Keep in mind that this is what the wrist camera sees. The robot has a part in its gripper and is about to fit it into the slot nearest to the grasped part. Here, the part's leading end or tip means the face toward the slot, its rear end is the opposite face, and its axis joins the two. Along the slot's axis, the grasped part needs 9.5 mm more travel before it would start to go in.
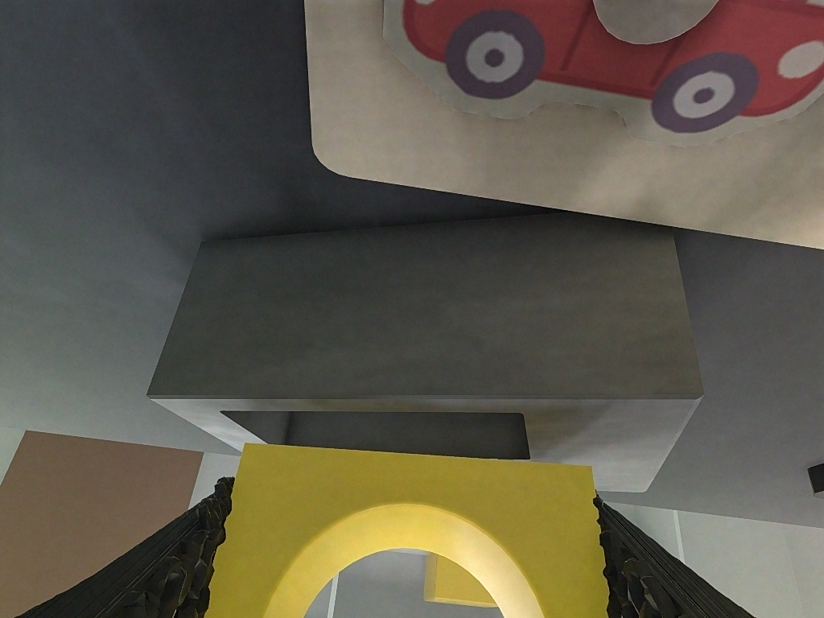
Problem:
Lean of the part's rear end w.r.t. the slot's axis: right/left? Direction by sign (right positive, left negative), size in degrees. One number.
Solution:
1

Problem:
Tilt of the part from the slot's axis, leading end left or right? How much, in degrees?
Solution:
1° left

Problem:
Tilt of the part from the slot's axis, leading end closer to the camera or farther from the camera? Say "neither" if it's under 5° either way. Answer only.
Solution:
farther

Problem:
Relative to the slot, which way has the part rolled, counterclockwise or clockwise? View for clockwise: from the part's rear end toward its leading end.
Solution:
clockwise

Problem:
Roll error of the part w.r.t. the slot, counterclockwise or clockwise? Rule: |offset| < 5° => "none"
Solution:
clockwise

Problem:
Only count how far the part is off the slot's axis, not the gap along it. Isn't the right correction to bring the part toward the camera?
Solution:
No

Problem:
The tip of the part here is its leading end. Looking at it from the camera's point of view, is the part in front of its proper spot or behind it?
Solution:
front

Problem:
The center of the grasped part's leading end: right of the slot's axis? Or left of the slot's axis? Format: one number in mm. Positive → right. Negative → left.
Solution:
7.5

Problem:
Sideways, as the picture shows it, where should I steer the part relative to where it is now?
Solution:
Further left

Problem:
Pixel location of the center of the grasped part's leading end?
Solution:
(415, 481)

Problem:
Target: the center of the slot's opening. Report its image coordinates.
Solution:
(381, 436)

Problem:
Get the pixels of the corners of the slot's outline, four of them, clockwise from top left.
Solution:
(217, 410), (523, 412), (530, 460), (281, 453)

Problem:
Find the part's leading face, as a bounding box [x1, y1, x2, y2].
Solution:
[243, 440, 593, 514]

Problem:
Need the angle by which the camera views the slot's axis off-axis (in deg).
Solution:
74

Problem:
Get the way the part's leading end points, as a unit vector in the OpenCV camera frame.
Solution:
[0.06, -0.80, 0.60]

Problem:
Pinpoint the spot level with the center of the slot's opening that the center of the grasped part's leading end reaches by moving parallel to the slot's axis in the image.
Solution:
(419, 431)
